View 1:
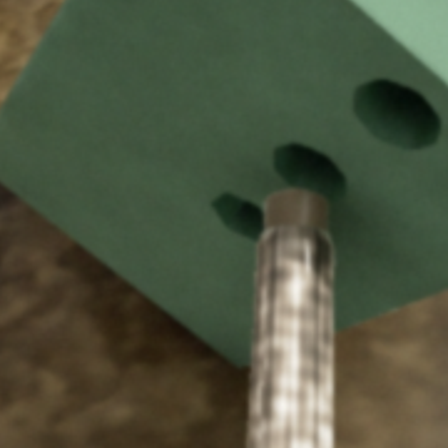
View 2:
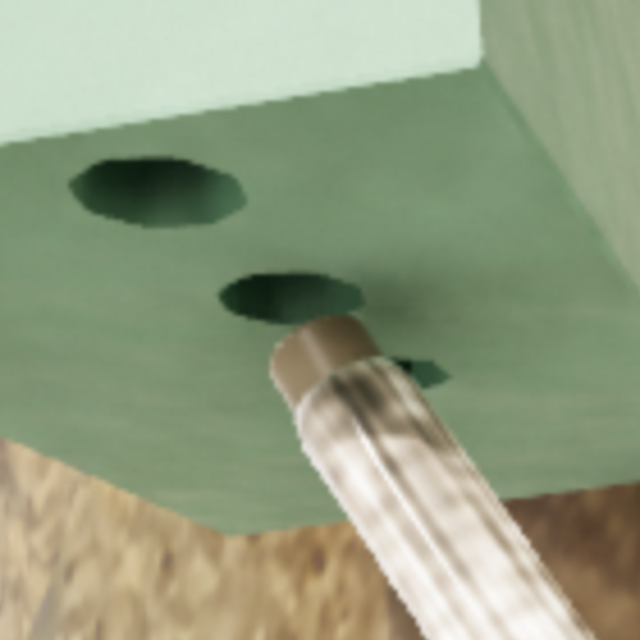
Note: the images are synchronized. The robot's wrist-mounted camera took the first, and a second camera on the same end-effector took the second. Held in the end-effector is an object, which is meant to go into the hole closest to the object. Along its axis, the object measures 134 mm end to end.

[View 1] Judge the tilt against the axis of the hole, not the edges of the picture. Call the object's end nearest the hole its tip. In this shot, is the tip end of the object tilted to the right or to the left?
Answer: It's tilted to the left.
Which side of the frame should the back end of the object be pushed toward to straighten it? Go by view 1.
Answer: Left
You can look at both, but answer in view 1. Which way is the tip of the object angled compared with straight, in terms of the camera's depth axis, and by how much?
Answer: Toward the camera, 7°
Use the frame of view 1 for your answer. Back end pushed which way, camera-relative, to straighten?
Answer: Toward the camera.
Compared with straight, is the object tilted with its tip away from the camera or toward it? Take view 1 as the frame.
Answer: It's tilted with its tip toward the camera.
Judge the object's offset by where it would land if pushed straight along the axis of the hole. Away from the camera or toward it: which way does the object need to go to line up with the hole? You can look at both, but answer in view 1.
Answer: toward
